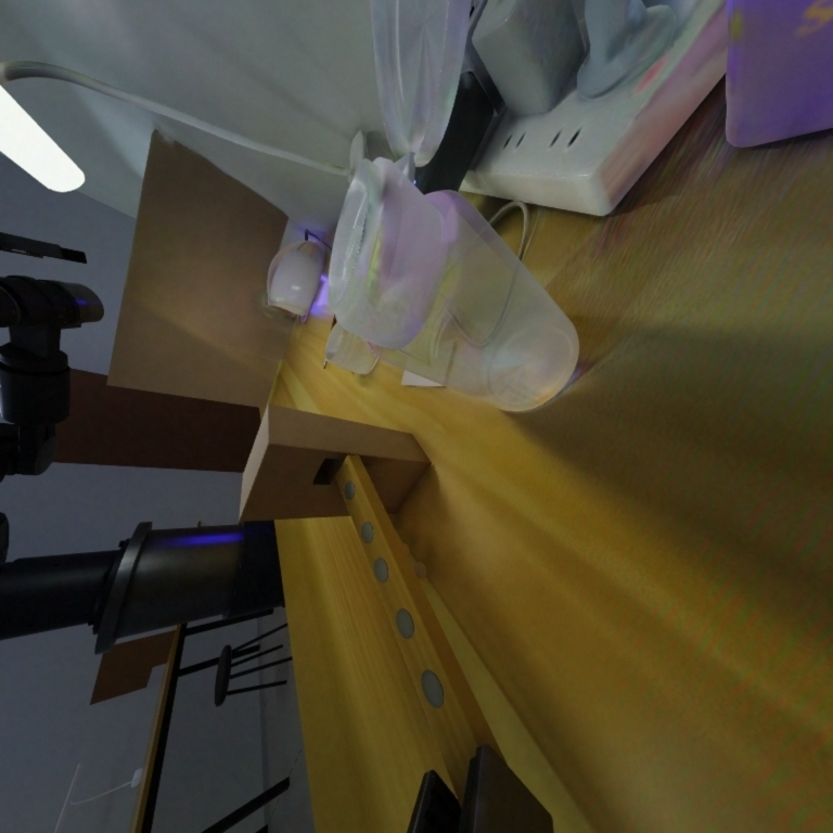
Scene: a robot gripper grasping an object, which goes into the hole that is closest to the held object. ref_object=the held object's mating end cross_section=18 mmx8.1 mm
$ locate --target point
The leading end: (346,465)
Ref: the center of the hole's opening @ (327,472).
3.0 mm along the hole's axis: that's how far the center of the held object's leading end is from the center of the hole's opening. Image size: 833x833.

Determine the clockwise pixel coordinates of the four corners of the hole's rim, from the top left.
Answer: (324,457), (343,459), (329,484), (311,484)

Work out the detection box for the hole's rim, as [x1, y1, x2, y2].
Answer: [311, 457, 343, 484]

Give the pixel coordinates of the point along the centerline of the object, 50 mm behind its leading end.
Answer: (381,545)

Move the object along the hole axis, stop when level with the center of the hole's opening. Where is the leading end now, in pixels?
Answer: (345,461)

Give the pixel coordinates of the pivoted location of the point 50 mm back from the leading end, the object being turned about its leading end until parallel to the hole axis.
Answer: (372,543)

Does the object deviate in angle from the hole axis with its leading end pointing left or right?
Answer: left

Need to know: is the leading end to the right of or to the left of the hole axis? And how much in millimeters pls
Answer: right, 11.4 mm

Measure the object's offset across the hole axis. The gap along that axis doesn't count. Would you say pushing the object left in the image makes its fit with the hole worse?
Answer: No

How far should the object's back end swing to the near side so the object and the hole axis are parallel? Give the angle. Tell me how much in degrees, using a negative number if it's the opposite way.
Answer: +8

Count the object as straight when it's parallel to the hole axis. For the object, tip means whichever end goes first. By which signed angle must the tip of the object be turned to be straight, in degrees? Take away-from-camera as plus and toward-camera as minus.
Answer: +8°

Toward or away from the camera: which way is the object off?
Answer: Toward the camera

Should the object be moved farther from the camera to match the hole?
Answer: Yes
